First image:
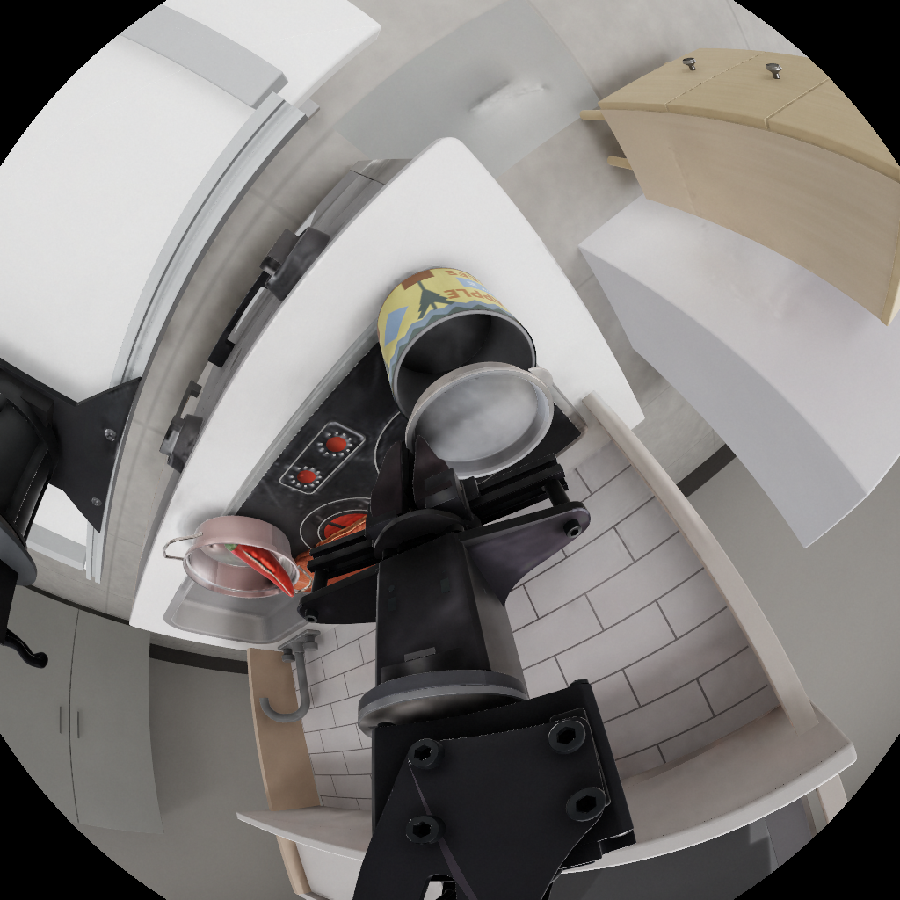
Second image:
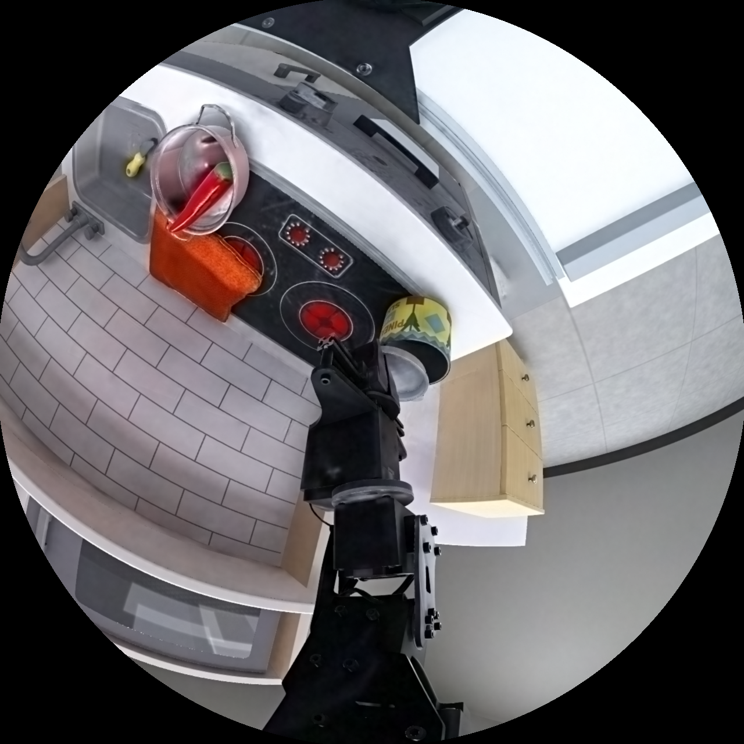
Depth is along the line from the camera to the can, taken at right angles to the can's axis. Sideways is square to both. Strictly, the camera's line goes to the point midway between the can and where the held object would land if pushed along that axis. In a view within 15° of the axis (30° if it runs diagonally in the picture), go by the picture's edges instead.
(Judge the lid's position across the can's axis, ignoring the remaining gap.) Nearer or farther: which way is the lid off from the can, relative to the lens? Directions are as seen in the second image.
Farther
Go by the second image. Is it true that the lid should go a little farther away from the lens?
No
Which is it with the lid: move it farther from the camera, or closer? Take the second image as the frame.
Move it closer to the camera, 5.1 mm.
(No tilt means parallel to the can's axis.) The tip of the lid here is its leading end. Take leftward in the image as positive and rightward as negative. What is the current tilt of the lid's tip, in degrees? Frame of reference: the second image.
-3.4°
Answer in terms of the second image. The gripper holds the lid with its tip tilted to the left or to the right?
The tip is tilted to the right.
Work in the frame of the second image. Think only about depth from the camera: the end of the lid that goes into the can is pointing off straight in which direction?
Away from the camera
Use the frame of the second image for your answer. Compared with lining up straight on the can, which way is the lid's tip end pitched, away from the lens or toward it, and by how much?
Away from the lens, 1.8°
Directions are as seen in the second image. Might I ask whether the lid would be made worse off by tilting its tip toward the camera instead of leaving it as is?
No
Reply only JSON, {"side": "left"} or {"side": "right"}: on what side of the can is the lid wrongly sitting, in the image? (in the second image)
{"side": "left"}
